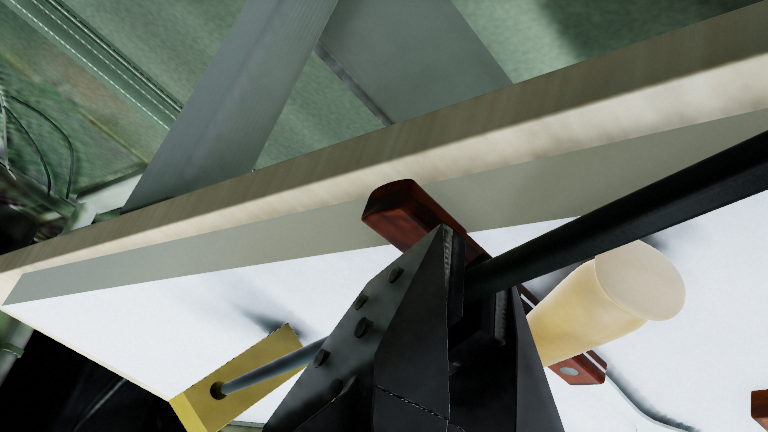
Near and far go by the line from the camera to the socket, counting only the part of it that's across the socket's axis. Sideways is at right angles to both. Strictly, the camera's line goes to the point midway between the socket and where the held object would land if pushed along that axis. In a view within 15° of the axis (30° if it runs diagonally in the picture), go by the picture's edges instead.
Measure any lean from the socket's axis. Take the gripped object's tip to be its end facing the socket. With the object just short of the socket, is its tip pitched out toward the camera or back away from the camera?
Out toward the camera

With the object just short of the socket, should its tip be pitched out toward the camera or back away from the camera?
Back away from the camera

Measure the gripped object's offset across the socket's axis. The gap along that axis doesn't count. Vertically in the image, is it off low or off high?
Low

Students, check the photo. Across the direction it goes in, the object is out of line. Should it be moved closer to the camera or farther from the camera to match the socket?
Farther

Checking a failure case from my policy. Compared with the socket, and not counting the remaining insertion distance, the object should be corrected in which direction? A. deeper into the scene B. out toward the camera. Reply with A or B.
A
